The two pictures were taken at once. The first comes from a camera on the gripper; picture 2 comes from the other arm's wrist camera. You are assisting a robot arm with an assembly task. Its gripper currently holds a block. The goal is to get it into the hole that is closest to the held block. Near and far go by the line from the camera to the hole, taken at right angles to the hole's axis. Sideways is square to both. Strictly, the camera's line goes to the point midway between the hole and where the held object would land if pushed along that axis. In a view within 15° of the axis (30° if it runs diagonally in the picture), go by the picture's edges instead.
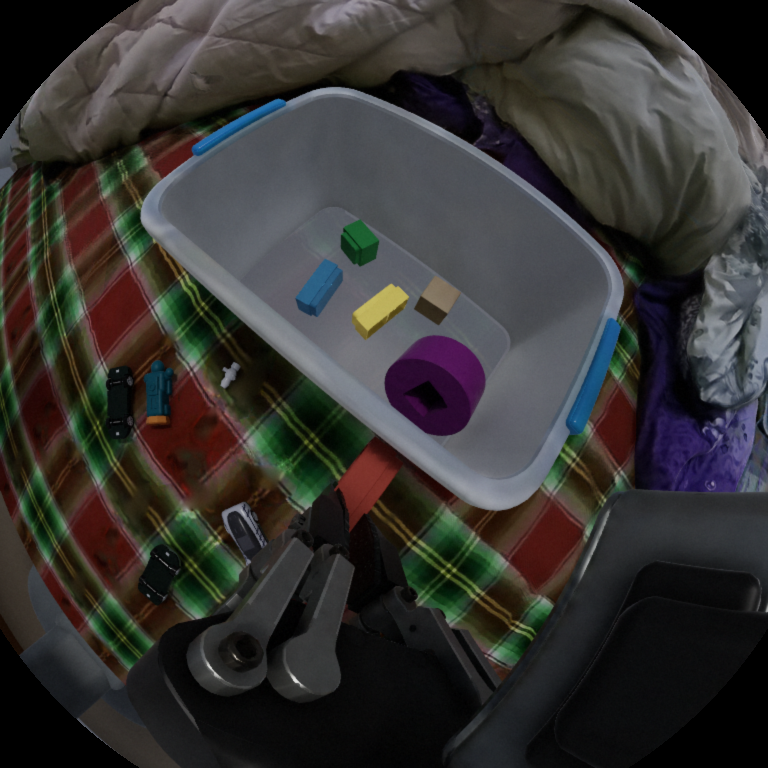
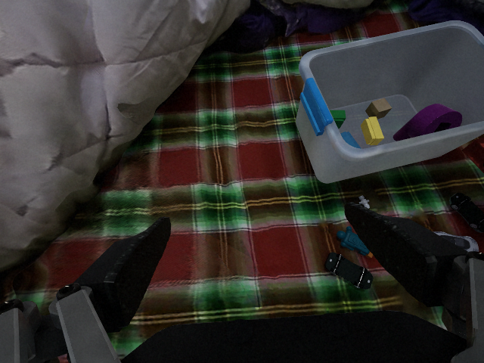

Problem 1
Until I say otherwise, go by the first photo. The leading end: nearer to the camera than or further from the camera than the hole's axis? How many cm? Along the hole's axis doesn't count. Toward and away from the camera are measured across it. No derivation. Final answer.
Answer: nearer, 0.8 cm
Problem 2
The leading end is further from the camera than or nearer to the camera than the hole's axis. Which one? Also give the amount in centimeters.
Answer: nearer, 0.8 cm
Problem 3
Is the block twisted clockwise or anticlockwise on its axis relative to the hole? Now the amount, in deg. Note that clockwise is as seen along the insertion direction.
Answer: anticlockwise, 15°
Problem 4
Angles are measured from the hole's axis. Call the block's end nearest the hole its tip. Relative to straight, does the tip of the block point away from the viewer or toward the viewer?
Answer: toward
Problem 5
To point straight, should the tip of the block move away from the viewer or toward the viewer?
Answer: away
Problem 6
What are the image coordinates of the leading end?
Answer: [385, 451]
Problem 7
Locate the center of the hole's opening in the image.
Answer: [425, 400]
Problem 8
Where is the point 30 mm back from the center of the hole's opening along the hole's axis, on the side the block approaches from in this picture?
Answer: [401, 431]
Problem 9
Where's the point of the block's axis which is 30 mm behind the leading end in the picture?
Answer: [349, 499]
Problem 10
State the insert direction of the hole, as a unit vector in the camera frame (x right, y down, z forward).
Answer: [0.52, -0.55, 0.65]
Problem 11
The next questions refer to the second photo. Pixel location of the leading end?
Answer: [474, 143]
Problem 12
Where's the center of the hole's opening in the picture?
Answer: [441, 130]
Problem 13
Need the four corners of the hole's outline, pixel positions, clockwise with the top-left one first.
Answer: [441, 122], [452, 122], [441, 137], [430, 137]
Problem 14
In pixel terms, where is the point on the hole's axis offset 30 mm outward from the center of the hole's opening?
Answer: [458, 140]
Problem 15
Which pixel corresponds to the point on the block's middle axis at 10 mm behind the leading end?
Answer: [480, 149]
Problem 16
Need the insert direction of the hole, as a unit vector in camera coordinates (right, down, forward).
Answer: [-0.14, -0.65, 0.75]
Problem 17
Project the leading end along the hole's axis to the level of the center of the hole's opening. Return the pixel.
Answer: [442, 125]
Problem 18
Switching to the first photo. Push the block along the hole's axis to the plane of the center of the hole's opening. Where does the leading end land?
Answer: [430, 392]
